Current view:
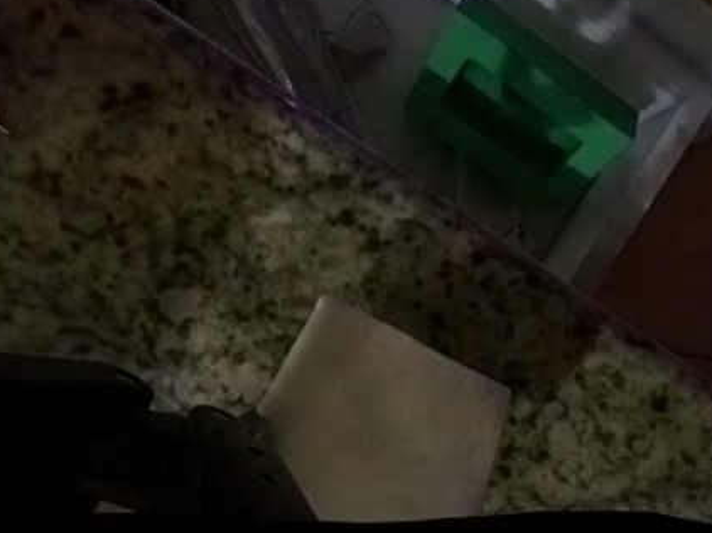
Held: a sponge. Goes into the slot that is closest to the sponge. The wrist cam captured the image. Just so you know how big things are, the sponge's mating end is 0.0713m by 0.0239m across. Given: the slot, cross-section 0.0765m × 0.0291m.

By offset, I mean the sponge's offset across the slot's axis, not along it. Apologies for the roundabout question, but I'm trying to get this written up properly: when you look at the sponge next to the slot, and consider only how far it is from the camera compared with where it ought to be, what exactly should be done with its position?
Move it farther from the camera
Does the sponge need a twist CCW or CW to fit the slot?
It needs an 8° twist CW.
